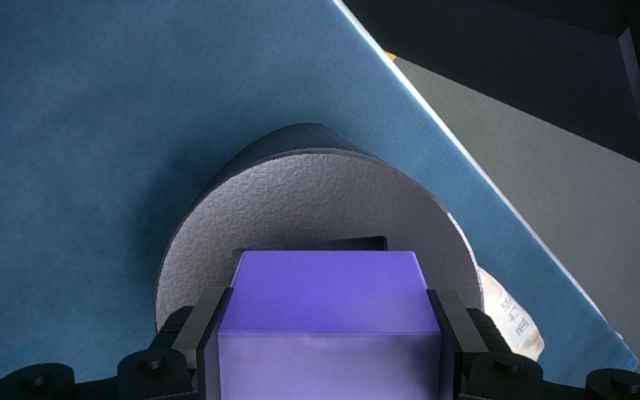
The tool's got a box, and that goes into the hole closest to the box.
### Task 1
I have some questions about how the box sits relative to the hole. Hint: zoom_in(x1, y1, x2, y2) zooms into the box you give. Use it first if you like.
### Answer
zoom_in(100, 20, 480, 400)
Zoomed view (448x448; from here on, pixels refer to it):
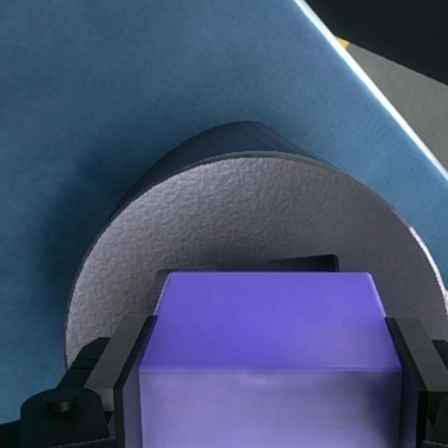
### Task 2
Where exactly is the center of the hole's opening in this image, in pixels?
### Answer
x=257, y=349
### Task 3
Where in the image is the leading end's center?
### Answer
x=272, y=361
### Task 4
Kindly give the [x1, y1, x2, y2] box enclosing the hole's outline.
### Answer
[155, 252, 356, 443]
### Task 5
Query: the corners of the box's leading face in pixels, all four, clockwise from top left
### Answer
x=168, y=270, x=374, y=269, x=368, y=445, x=176, y=446
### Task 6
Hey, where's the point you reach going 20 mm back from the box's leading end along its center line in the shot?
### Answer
x=272, y=402
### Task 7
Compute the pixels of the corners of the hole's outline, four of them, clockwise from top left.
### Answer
x=155, y=270, x=341, y=252, x=356, y=427, x=175, y=443
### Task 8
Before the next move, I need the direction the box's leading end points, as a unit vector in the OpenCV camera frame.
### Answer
[0.01, -0.28, 0.96]
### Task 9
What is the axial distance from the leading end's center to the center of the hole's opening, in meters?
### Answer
0.0212
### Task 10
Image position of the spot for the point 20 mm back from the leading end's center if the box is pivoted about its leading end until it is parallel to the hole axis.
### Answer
x=272, y=388
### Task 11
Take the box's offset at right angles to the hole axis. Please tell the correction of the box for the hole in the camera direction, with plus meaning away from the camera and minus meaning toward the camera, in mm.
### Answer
+3.7 mm
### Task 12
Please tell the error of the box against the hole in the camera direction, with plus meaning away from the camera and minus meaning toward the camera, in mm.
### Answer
-3.7 mm
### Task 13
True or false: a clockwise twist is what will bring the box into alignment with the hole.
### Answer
False
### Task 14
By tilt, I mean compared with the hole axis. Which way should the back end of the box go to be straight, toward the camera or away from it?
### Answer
Toward the camera, by 9.5°.
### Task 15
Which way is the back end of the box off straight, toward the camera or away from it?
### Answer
Away from the camera, by 9.5°.
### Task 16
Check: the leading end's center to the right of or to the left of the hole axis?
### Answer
Right
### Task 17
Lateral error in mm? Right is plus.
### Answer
4.2 mm
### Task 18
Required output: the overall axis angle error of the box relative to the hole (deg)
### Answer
9.6
